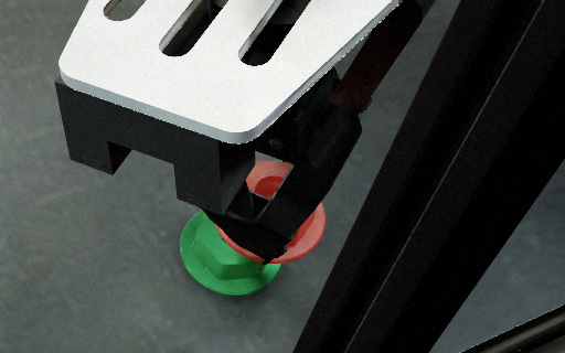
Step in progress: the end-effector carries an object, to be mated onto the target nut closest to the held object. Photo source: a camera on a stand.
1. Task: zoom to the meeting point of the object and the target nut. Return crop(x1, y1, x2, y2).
crop(120, 120, 330, 330)
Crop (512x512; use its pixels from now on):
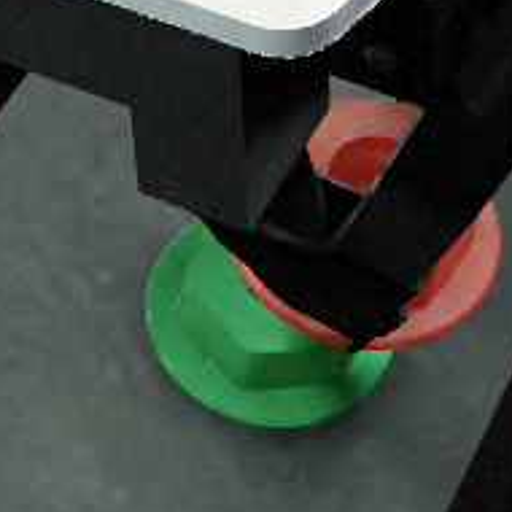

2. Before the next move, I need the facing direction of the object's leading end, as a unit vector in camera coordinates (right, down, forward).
[-0.16, 0.59, 0.79]

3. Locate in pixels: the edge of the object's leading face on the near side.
[326, 346]

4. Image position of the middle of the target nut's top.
[287, 270]

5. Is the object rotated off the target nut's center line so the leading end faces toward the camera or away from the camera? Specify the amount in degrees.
1 degree toward

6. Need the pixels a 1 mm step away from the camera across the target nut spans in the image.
6.4

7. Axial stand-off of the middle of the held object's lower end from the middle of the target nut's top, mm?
20.0 mm

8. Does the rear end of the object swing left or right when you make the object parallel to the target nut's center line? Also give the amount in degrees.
3 degrees right

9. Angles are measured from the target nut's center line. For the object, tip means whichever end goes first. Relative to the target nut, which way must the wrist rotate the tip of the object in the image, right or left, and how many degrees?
Left, 3 degrees

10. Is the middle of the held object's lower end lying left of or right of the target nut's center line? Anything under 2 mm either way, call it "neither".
Right

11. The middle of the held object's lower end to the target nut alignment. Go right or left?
Left

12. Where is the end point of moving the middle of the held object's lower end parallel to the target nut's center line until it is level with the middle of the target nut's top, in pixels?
[334, 317]

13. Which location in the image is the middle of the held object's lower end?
[363, 236]

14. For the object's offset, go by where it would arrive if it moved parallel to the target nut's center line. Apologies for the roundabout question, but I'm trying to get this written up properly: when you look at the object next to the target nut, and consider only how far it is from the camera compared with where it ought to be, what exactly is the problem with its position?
It's too close to the camera

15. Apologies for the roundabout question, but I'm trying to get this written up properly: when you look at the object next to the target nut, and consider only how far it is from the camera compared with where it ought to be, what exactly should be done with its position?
Move it farther from the camera
